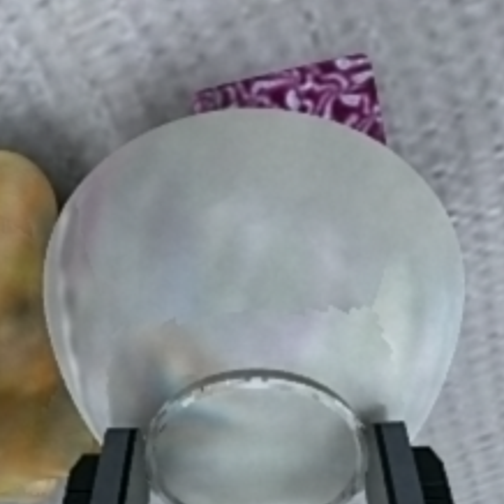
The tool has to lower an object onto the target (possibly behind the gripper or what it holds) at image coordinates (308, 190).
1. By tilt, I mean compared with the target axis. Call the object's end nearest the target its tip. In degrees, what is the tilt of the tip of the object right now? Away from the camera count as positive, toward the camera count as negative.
+1.5°
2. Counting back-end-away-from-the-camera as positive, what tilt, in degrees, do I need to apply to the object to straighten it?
1.5 degrees
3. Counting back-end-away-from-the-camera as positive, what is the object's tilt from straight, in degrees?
-1.5 degrees
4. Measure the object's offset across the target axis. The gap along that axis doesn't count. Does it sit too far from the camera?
Yes.
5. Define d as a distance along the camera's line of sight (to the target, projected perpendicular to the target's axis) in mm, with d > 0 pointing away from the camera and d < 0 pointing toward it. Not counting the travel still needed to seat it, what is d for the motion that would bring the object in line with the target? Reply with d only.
-2.3
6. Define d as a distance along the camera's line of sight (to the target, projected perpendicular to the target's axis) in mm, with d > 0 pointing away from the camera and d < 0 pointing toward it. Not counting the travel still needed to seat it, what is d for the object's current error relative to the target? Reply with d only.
2.3
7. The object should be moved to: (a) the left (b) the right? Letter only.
b
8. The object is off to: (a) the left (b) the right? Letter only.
a
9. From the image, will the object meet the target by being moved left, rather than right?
No
